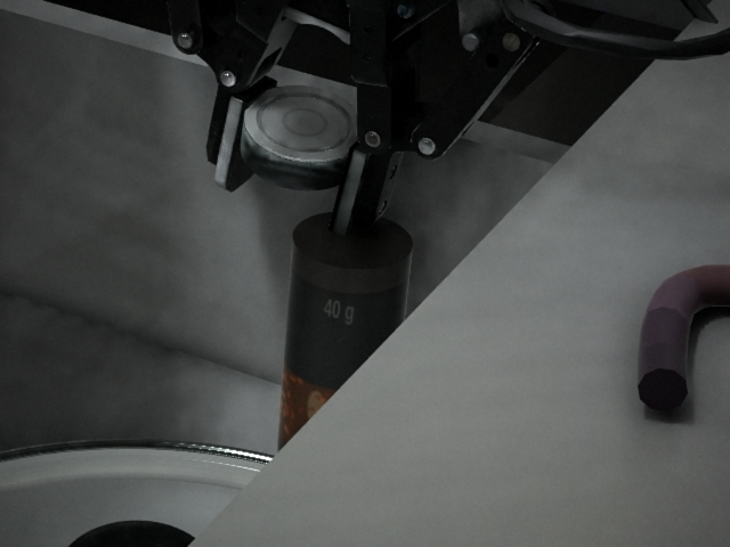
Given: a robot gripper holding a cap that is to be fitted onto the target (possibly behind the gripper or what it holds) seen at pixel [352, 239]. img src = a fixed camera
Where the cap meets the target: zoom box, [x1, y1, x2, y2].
[150, 60, 490, 400]
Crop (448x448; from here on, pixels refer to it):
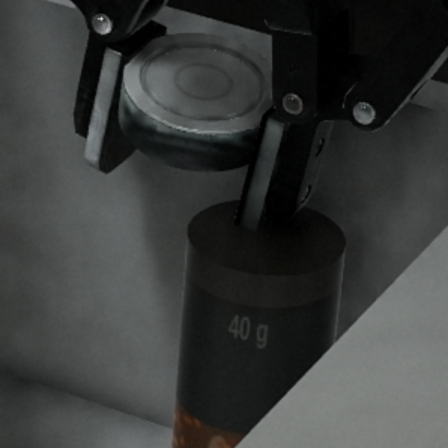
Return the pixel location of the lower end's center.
[197, 120]
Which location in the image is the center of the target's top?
[266, 235]
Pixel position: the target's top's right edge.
[346, 242]
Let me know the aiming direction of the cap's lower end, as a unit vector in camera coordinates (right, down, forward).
[-0.14, 0.74, 0.66]
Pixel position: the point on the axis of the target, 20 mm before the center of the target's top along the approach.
[273, 165]
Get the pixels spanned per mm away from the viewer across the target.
1.9
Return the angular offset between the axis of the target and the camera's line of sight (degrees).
62
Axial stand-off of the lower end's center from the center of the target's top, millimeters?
21.6 mm
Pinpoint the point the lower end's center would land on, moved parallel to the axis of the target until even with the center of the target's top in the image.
[191, 195]
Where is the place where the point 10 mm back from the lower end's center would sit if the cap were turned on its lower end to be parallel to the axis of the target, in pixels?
[200, 85]
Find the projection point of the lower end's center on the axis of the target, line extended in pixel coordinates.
[273, 159]
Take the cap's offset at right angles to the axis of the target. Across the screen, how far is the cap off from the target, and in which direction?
19.9 mm to the left
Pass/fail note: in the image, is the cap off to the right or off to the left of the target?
Off to the left
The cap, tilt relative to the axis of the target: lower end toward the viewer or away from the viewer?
away
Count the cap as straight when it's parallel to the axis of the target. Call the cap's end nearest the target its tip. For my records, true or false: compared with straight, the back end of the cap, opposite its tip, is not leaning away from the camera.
True
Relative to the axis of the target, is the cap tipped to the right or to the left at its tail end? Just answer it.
right
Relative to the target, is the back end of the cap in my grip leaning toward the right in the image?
Yes
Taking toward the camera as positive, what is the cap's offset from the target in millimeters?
-18.2 mm
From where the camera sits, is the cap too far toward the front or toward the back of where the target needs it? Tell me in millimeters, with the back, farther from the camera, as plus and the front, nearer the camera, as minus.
+18.2 mm
